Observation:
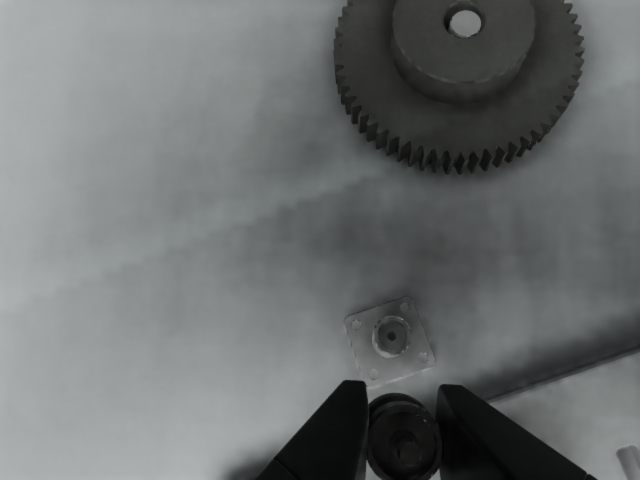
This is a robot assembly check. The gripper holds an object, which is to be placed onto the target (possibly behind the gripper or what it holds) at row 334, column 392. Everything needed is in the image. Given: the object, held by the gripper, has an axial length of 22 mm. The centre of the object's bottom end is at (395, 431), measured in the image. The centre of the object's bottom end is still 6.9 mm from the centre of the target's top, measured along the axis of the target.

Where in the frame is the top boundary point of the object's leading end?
(394, 392)
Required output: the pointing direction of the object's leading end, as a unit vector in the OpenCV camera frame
[0.03, 0.16, 0.99]
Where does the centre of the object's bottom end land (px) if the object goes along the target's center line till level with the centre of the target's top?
(393, 429)
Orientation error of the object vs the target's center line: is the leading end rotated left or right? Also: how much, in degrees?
3° left
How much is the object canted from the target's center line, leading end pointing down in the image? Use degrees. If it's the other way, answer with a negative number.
-5
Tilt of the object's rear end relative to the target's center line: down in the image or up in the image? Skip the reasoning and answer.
down
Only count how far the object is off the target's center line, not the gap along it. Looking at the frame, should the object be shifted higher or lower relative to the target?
Higher
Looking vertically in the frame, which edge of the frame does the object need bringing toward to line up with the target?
The top edge
